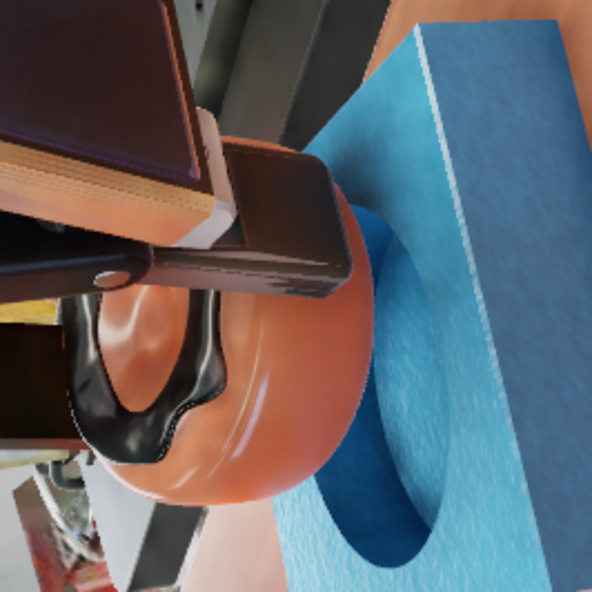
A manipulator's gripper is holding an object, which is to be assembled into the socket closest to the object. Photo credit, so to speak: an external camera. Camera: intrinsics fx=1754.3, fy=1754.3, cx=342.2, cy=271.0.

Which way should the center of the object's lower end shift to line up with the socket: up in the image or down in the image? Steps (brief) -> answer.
Leading end at (266, 321), socket at (363, 386)
Gap along the axis ≈ 14.4 mm
Pushed straight in, it lands at (344, 313)
Its miss has a component of 75.3 px up in the image
Scale that way ≈ 5.9 px/mm
Offset = 75.3 / 5.9 = 12.8 mm
Answer: Down
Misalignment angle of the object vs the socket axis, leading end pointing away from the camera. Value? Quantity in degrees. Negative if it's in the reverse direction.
17
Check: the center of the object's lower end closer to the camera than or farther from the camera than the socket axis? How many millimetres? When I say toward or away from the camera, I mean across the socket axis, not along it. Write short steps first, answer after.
Leading end at (266, 321), socket at (363, 386)
Gap along the axis ≈ 14.4 mm
Pushed straight in, it lands at (344, 313)
Its miss has a component of 11.0 px farther from the camera
Scale that way ≈ 2.41 px/mm
Offset = 11.0 / 2.41 = 4.6 mm
Answer: Farther, 4.6 mm
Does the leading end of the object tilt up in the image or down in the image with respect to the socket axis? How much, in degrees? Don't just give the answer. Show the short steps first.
Leading end at (266, 321)
20 mm back along its center line: (167, 317)
If it were straight, that would be at (152, 332)
The difference has a component of 12.9 px up in the image
At about 6.18 px/mm, that's 12.9 / 6.18 = 2.1 mm
Its back end leans asin(2.1 / 20) = 6° that way, so its leading end points down in the image
Answer: Down, 6°
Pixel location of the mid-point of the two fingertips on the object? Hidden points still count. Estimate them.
(239, 315)
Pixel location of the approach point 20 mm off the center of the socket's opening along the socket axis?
(253, 400)
